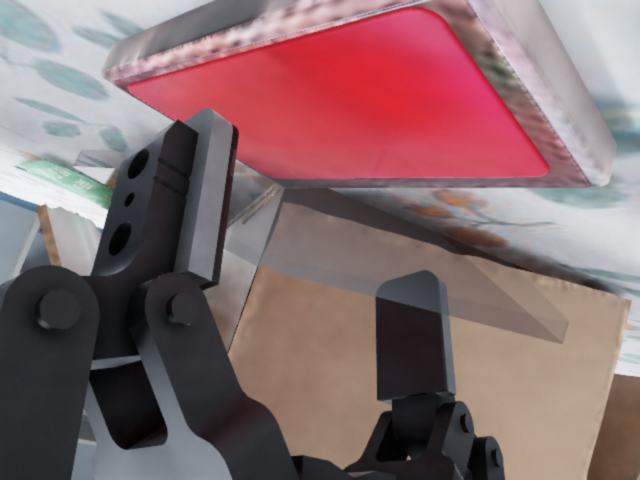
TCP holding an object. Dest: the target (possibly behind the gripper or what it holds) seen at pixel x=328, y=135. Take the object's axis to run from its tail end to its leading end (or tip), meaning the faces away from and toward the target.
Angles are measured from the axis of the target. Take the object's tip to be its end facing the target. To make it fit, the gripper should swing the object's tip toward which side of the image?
Left

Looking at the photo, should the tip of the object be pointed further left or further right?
It should be pointed further left.

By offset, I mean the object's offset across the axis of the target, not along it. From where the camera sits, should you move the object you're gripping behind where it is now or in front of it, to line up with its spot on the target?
In front

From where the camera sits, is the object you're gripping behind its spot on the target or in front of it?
Behind

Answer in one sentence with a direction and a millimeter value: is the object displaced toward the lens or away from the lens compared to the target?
It is displaced 4.9 mm away from the lens.
